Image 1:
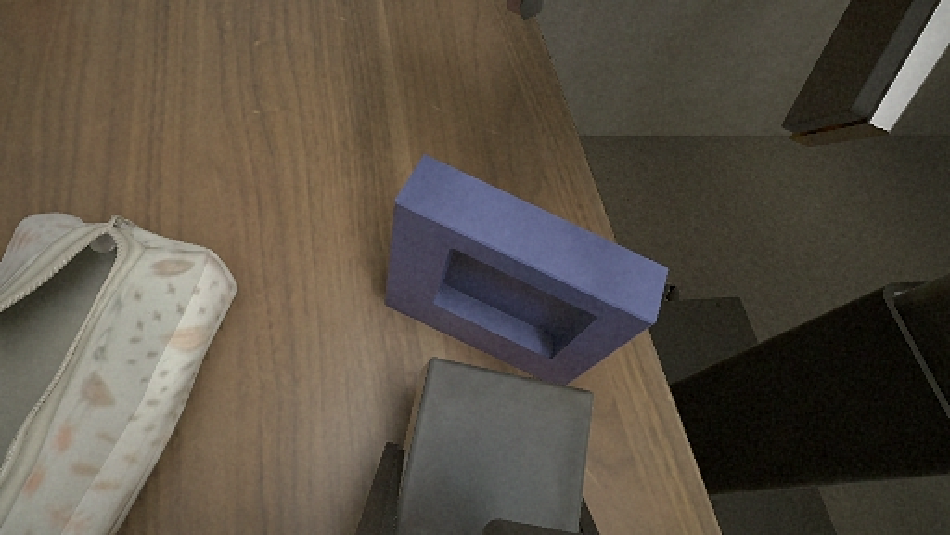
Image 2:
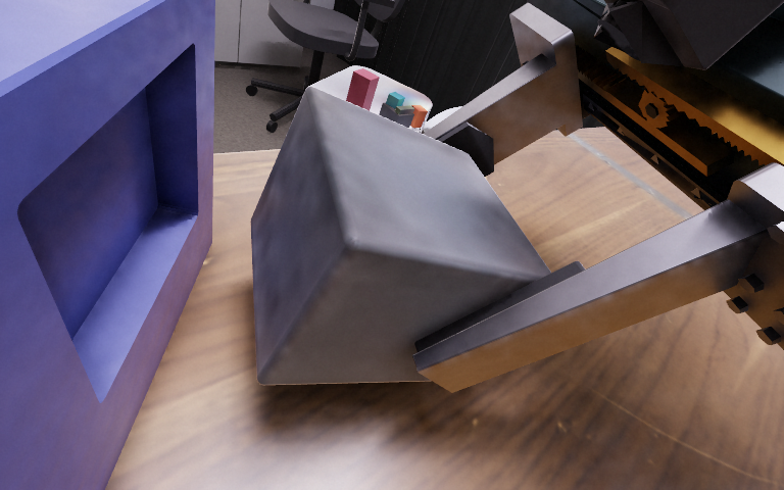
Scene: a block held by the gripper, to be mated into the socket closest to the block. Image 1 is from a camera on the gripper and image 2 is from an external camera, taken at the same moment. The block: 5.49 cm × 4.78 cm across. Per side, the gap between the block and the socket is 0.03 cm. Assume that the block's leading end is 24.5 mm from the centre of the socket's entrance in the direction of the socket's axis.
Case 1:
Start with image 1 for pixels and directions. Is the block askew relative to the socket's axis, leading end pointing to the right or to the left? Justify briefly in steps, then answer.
Leading end at (499, 377)
50 mm back along its center line: (472, 527)
If it were straight, that would be at (442, 519)
The difference has a component of 32.5 px to the right
At about 3.13 px/mm, that's 32.5 / 3.13 = 10.4 mm
Its tail end leans asin(10.4 / 50) = 12° that way, so its leading end points to the left
=> Left
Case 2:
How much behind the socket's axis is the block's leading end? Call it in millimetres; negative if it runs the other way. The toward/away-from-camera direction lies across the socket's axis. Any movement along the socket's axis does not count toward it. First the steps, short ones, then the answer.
Image 1: leading end at (499, 377), socket at (506, 309)
Image 2: leading end at (282, 227), socket at (150, 213)
Let g be the gap along the axis, d the offset away from image 1's camera, and s the offset to the right in image 1
s ≈ 7.3 mm
In image 1 it looks 23.8 mm out along the axis: 0.89 g + 0.45 d - 0.01 s = 23.8
In image 2 it looks -2.8 mm across the axis (down is positive): 0.64 d - 0.77 s = -2.8
Solving: g = 24.6 mm, d = 4.4 mm
=> +4.4
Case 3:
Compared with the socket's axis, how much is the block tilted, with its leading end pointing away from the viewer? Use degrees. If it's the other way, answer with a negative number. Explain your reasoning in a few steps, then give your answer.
If it were straight, the block would be seen about 70° from end-on
It's seen about 85° from end-on
Its tail end leans 85 - 70 = 15° away from the viewer, so its leading end points toward the viewer
=> -15
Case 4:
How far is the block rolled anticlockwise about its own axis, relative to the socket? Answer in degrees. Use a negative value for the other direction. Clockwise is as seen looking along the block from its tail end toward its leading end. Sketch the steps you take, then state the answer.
Across its leading end, its midline runs from (425, 361) to (570, 393)
Matched to the socket, that would run from (425, 362) to (571, 393)
So it's rolled about 2° clockwise
=> -2
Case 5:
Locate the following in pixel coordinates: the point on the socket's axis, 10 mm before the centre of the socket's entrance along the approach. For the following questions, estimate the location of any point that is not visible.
(496, 331)
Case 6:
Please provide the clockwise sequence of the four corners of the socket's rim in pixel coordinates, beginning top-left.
(450, 247), (598, 317), (551, 359), (432, 303)
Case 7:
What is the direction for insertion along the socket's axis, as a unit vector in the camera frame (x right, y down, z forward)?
[0.38, -0.78, 0.50]
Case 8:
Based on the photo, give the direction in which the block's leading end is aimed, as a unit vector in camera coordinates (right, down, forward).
[0.19, -0.94, 0.29]
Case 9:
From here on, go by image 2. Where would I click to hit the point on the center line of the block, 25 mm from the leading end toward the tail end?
(373, 245)
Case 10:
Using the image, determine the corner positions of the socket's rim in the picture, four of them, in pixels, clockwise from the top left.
(13, 207), (195, 41), (198, 214), (100, 406)
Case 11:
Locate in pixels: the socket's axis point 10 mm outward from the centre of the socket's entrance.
(205, 224)
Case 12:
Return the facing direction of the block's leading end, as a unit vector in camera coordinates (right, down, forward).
[-0.82, -0.18, -0.54]
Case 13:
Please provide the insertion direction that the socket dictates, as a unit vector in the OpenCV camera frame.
[-0.95, -0.20, -0.25]
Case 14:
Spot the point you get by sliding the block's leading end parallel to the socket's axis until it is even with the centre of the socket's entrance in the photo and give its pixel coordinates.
(167, 203)
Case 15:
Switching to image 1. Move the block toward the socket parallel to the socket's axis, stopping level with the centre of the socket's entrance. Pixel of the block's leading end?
(521, 321)
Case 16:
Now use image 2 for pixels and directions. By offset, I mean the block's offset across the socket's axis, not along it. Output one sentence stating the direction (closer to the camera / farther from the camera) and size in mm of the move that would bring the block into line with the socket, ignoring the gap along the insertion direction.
Move it 8.0 mm closer to the camera.
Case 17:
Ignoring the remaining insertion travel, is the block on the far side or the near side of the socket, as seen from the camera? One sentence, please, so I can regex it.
It is on the far side.
